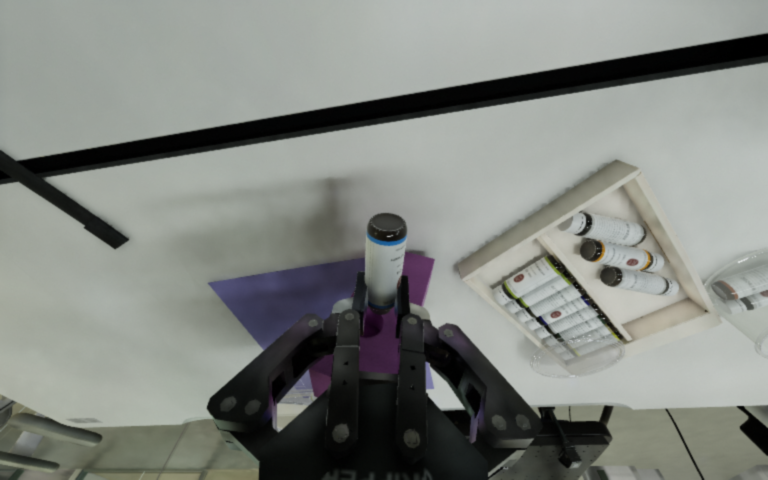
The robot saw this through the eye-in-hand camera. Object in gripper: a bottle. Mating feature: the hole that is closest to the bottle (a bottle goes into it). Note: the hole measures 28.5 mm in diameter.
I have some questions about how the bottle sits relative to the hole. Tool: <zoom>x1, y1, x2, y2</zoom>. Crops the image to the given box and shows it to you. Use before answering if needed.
<zoom>260, 190, 490, 420</zoom>
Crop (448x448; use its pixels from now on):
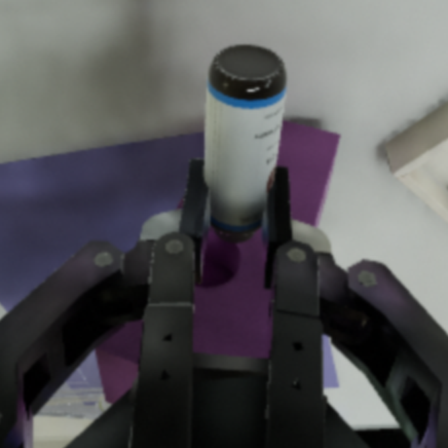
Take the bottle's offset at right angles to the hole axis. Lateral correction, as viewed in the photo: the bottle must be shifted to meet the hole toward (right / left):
Left
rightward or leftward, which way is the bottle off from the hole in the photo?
rightward
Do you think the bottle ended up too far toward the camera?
Yes
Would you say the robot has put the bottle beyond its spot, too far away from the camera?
No
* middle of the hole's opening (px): (207, 257)
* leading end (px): (234, 225)
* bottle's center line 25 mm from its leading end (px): (238, 177)
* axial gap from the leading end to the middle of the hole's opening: 32.8 mm
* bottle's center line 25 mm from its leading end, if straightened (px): (238, 177)
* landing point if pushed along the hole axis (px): (230, 279)
